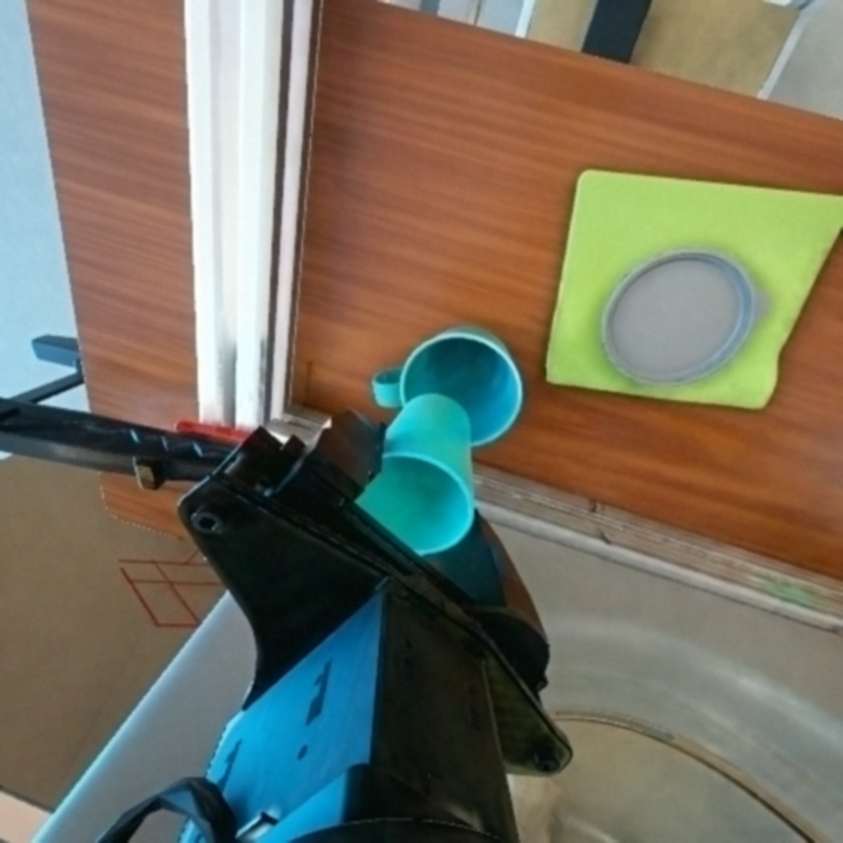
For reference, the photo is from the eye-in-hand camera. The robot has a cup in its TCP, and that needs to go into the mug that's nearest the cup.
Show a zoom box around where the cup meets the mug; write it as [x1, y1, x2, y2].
[330, 260, 620, 550]
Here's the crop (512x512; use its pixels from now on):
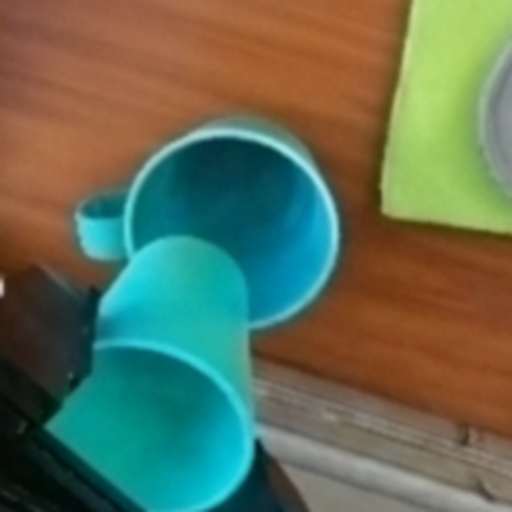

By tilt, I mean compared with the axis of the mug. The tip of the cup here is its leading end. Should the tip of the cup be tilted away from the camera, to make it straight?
Yes

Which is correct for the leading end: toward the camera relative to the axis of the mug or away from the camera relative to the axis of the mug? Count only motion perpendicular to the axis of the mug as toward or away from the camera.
away

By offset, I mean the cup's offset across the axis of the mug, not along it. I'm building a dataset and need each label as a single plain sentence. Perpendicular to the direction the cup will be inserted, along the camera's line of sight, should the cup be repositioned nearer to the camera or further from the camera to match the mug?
It should be repositioned nearer to the camera.

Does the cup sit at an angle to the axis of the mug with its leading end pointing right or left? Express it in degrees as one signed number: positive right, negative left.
-2

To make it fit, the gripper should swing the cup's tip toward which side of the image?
Right

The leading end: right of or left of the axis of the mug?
left

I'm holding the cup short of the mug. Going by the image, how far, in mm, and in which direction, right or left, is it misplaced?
6 mm, left

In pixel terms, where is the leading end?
(185, 290)

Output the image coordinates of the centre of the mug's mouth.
(228, 237)

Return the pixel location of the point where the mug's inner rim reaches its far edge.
(198, 319)

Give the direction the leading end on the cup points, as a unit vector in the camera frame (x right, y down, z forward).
[0.19, -0.49, 0.85]

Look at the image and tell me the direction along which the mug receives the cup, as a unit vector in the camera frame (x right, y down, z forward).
[0.20, -0.44, 0.87]

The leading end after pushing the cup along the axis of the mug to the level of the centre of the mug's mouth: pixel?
(203, 244)
